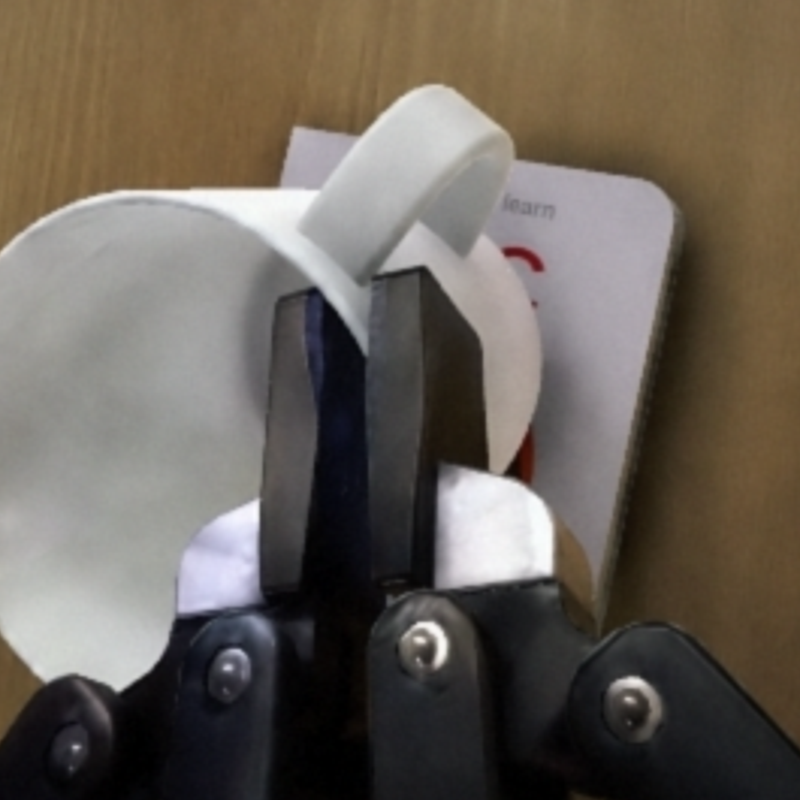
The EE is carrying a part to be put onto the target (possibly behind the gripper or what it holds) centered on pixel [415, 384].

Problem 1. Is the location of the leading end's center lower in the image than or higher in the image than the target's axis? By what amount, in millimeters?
6.0 mm higher

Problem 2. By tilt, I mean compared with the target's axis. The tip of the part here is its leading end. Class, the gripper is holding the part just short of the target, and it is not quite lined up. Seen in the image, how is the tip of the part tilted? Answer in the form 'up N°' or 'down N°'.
up 14°

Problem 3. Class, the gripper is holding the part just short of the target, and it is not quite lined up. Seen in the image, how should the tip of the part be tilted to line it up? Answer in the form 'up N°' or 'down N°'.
down 14°

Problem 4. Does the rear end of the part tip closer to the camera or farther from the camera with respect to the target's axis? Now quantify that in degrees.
5° closer

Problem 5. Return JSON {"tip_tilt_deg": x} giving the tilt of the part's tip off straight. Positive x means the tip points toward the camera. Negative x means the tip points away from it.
{"tip_tilt_deg": -5}

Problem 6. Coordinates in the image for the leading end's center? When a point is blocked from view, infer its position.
[388, 351]

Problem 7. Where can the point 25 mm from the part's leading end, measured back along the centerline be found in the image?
[338, 377]

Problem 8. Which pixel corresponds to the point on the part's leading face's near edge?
[543, 365]

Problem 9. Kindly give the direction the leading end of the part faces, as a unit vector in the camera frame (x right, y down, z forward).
[0.38, -0.07, 0.92]

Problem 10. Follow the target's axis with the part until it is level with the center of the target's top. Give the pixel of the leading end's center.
[411, 354]
